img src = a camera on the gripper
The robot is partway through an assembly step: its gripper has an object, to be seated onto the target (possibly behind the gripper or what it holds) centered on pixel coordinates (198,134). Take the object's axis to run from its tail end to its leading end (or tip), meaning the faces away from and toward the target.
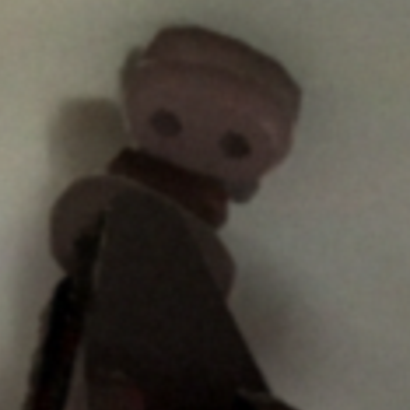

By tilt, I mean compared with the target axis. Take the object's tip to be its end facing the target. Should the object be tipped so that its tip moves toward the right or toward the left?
Its tip should move toward the left.
